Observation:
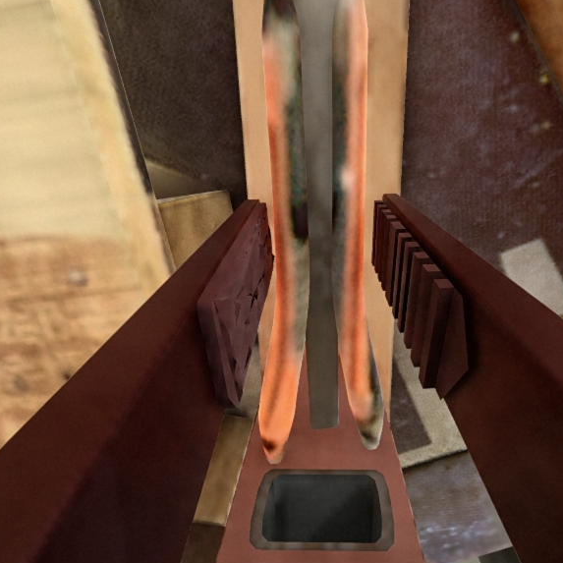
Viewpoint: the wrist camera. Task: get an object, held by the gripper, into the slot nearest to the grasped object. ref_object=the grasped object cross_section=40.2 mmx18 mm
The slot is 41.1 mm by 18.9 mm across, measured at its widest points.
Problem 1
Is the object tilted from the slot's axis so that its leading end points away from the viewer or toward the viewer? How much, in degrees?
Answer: 5° away

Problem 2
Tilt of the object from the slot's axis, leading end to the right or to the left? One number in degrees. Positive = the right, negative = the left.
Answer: 0

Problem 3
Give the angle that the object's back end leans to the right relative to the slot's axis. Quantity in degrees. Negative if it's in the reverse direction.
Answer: 0

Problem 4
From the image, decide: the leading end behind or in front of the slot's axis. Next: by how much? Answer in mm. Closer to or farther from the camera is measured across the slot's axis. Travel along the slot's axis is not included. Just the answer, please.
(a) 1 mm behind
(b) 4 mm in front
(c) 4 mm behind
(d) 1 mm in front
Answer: c

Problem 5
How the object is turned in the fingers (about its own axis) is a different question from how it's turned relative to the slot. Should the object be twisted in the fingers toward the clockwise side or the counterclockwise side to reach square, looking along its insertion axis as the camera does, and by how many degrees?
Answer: the clockwise side, 5 degrees

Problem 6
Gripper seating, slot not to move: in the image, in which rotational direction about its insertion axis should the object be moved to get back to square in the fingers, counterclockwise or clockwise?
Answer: Clockwise

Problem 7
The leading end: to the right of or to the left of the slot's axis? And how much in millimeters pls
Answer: 0 mm

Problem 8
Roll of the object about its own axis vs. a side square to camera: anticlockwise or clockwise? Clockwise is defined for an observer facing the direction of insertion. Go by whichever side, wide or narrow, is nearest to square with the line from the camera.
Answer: Anticlockwise

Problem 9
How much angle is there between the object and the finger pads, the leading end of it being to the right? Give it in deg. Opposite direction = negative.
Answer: -1

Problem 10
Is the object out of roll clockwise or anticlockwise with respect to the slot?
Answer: Anticlockwise

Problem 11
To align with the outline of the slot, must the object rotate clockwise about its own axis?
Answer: Yes
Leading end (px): (322, 427)
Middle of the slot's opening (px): (322, 505)
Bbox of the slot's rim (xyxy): [258, 474, 386, 543]
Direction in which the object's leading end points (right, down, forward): [0.02, 0.96, 0.29]
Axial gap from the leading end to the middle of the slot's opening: 29 mm
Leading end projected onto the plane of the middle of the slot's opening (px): (322, 491)
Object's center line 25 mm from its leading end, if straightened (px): (321, 364)
